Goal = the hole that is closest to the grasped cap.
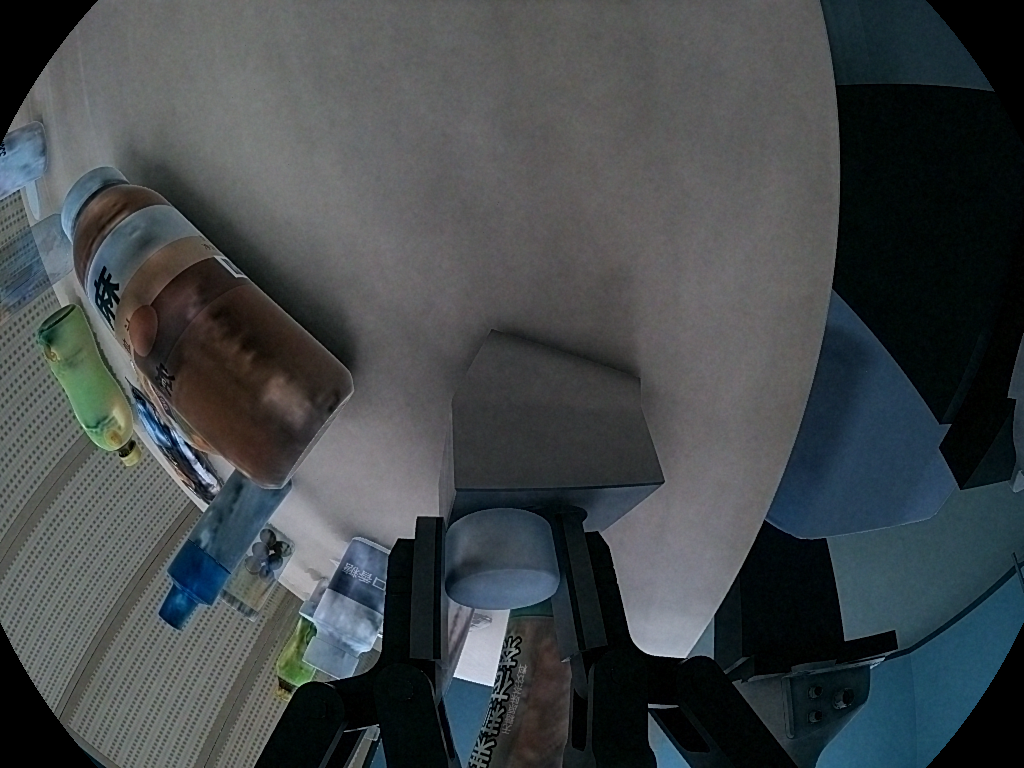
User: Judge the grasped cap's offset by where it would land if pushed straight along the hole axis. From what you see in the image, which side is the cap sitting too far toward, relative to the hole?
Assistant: The left
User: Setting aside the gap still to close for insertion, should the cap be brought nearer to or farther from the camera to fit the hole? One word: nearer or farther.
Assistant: farther
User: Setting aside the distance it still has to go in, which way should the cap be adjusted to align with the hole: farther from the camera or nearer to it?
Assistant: Farther
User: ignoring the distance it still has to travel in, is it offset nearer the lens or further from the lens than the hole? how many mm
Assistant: nearer the lens, 7 mm
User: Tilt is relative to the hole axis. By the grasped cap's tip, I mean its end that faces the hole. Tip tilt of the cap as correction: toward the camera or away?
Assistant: As correction, the tip should be tilted 15° toward the camera.
